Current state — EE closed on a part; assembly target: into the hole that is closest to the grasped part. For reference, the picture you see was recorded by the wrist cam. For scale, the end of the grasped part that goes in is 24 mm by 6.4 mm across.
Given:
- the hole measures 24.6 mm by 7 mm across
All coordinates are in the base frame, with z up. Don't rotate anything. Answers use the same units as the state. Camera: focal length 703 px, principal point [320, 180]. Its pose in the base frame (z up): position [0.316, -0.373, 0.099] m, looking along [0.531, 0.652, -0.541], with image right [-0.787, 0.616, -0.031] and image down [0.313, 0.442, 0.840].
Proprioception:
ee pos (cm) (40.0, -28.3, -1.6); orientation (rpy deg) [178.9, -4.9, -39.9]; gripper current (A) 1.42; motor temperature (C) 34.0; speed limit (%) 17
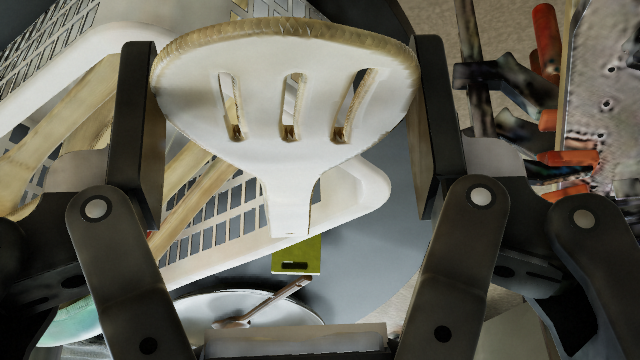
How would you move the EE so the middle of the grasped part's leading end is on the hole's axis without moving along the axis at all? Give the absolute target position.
(40.2, -28.2, -1.0)
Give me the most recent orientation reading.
[178.9, -4.9, -39.9]
